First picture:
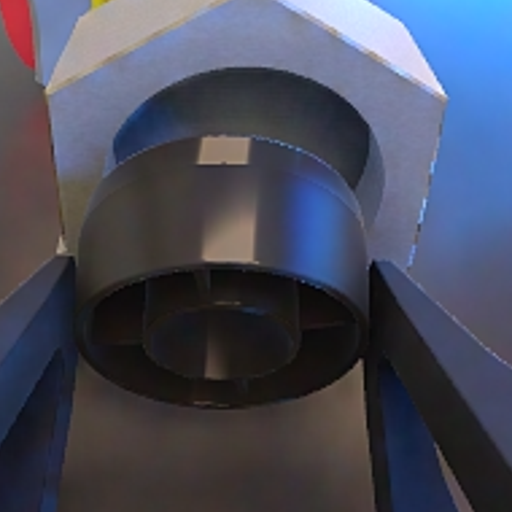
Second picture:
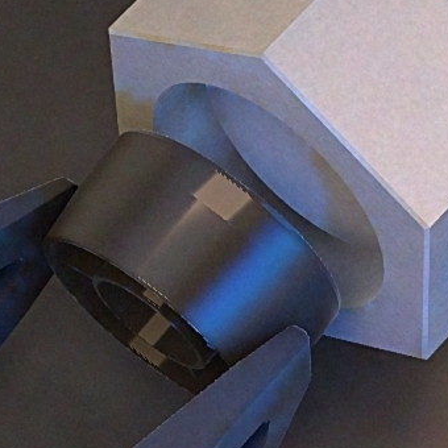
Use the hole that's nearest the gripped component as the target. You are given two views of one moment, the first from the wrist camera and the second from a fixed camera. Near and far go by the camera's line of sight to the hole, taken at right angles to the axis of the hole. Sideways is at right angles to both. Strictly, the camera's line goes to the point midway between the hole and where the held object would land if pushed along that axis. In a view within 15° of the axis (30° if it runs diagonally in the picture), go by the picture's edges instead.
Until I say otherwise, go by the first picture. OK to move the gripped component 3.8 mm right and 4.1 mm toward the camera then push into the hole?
Not yet. Tilt the gripped component's back end 11° toward the camera, pivoting on its leading end. Then make that move, and slide it straight in.
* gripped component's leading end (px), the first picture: (223, 232)
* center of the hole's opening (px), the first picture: (244, 194)
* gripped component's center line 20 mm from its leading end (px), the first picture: (221, 333)
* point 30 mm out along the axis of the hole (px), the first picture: (249, 322)
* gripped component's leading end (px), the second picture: (231, 221)
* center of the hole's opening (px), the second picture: (266, 197)
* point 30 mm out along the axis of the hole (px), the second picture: (151, 317)
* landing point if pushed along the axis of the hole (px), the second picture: (250, 201)
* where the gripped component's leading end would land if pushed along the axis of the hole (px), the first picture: (222, 213)
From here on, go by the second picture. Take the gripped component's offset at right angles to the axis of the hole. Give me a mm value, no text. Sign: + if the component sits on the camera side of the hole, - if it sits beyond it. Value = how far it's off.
-5.4
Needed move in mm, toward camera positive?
5.4 mm
